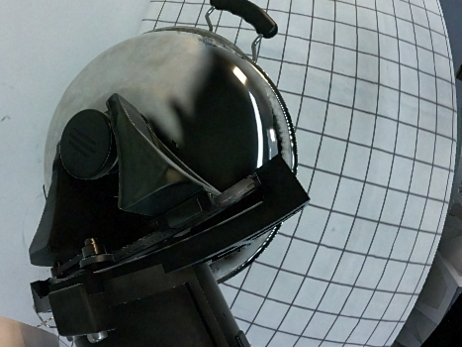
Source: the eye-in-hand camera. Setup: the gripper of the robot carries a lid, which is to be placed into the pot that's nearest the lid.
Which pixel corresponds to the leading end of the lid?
(150, 158)

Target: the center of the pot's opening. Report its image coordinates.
(152, 122)

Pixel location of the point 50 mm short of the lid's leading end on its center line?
(112, 149)

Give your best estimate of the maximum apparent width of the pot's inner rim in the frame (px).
212 px

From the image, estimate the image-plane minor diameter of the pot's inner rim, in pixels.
190 px

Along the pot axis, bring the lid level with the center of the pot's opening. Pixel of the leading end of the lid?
(170, 163)

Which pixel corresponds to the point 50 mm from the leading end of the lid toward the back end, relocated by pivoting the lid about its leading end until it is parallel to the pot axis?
(112, 148)

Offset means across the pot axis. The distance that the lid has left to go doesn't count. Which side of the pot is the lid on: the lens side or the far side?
the lens side

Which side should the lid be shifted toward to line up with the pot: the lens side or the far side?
the far side

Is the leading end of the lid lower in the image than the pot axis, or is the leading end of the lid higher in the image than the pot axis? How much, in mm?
lower, 29.4 mm
